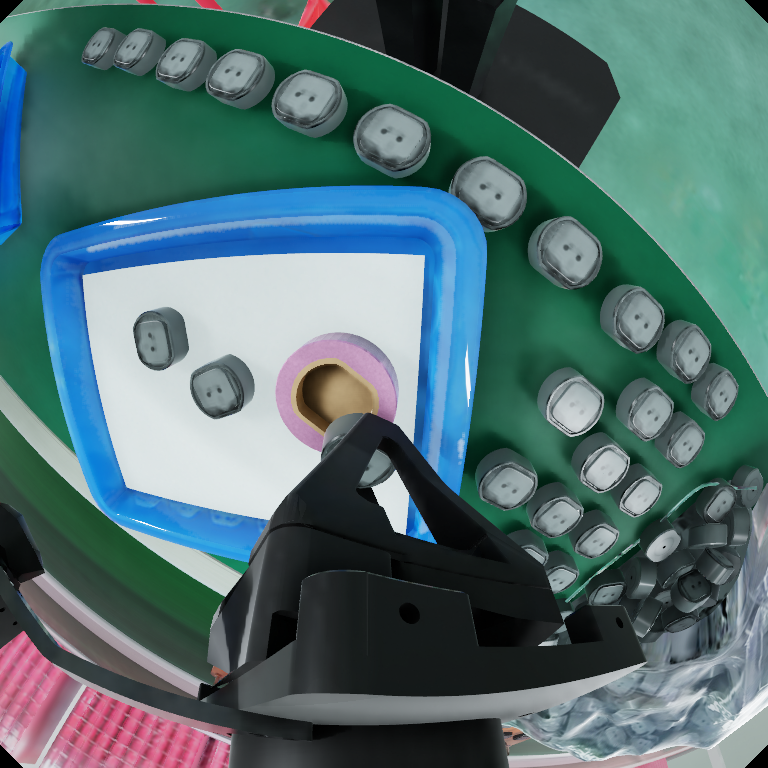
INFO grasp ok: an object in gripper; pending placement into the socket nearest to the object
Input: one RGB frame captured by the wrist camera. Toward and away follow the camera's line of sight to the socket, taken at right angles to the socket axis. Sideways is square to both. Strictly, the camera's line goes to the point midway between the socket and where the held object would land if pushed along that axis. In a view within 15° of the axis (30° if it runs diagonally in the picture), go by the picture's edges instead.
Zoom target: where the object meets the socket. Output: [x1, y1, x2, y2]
[250, 310, 470, 530]
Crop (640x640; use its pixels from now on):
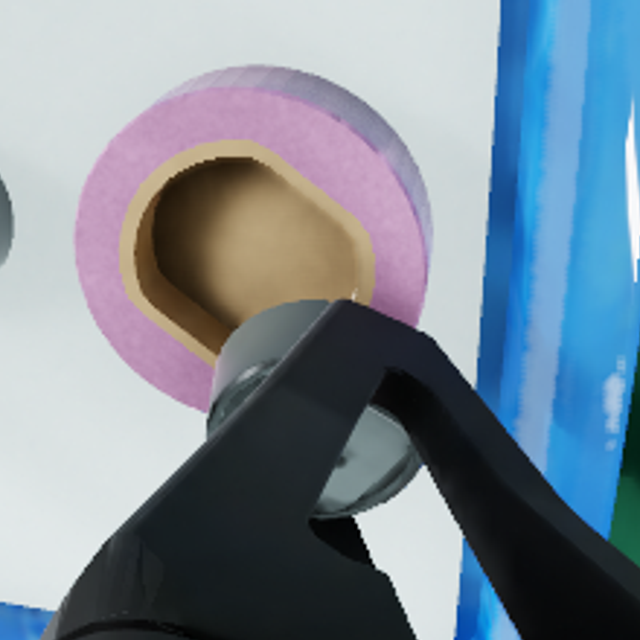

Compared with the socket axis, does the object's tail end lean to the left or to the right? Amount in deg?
Right, 10 degrees

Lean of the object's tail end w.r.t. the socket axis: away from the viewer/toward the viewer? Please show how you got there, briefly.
Leading end at [319, 380]
10 mm back along its center line: [317, 429]
If it were straight, that would be at [307, 417]
The difference has a component of 8.2 px away from the viewer
At about 6.68 px/mm, that's 8.2 / 6.68 = 1.2 mm
Its tail end leans asin(1.2 / 10) = 7° that way, so its leading end points toward the viewer
Answer: Away

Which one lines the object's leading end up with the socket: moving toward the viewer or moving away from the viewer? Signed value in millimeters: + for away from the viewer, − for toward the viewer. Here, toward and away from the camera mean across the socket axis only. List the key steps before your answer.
Leading end at [319, 380], socket at [243, 267]
Gap along the axis ≈ 4.1 mm
Pushed straight in, it lands at [323, 365]
Its miss has a component of 59.3 px away from the viewer
Scale that way ≈ 6.55 px/mm
Offset = 59.3 / 6.55 = 9.1 mm
Answer: -9.1

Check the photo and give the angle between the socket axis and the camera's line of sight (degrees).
26 degrees

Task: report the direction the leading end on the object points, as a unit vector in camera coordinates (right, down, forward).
[-0.03, -0.50, 0.86]
